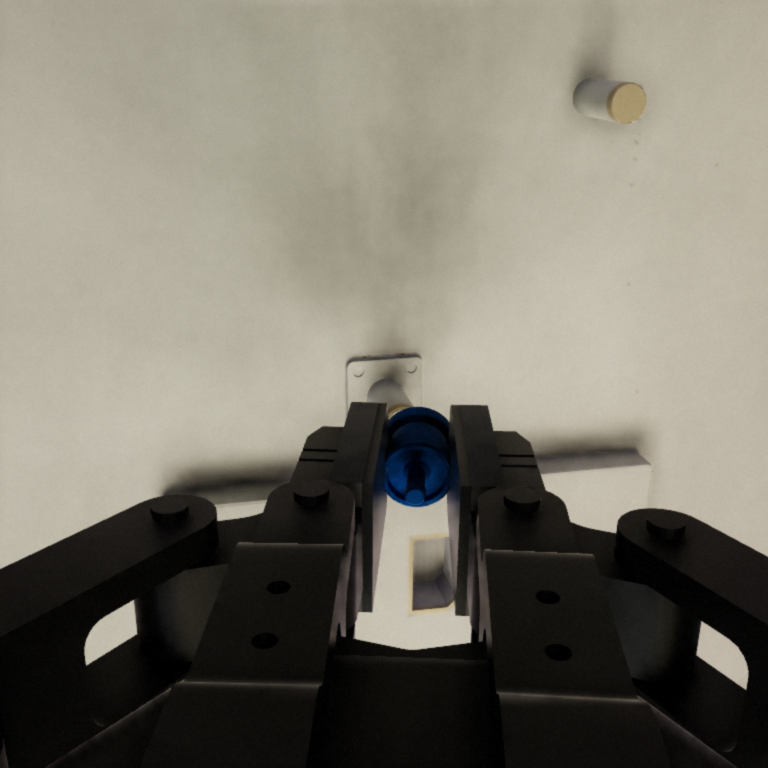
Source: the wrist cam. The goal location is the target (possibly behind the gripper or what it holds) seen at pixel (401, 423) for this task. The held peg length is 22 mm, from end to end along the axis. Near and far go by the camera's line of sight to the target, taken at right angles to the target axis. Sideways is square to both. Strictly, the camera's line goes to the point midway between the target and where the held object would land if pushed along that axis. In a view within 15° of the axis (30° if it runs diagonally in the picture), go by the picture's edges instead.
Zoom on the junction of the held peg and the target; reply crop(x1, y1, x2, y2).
crop(300, 310, 510, 520)
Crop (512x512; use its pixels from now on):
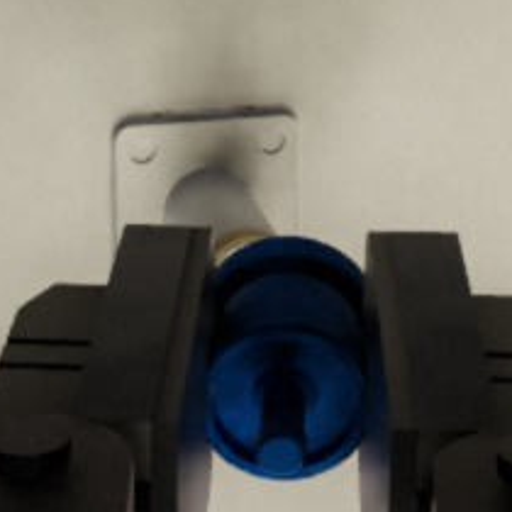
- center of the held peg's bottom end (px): (290, 309)
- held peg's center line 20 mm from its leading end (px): (283, 441)
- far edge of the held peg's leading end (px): (326, 379)
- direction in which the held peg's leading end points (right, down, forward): [0.06, -0.42, 0.91]
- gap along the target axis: 1.2 cm
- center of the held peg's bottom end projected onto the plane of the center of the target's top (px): (256, 251)

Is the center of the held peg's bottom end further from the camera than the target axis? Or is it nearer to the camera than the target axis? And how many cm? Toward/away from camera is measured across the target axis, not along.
nearer, 0.2 cm

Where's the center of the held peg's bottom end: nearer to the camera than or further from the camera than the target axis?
nearer
